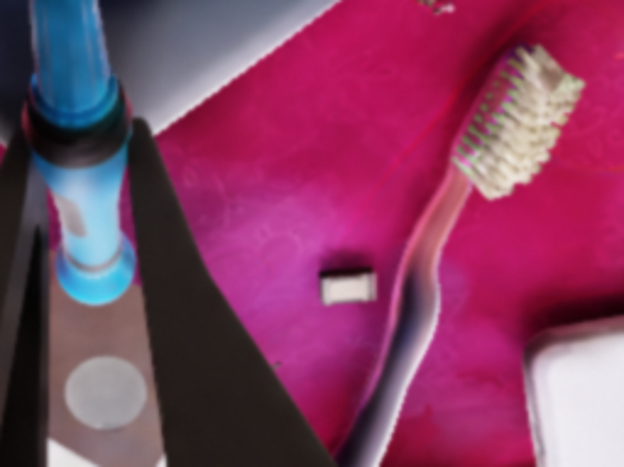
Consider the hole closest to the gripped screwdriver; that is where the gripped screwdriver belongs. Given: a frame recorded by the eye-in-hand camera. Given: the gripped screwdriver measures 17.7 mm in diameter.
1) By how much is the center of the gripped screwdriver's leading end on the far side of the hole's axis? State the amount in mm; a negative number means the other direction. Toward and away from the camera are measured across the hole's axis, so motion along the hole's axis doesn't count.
5.7
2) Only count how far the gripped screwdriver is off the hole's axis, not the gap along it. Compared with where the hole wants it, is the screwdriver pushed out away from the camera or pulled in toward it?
Pushed out
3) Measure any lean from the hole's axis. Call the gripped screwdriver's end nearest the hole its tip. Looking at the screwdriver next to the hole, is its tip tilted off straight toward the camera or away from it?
Its tip is tilted off away from the camera.
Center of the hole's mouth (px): (105, 390)
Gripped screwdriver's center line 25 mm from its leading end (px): (89, 216)
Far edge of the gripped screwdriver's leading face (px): (91, 223)
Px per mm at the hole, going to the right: 4.4
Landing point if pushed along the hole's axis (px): (103, 369)
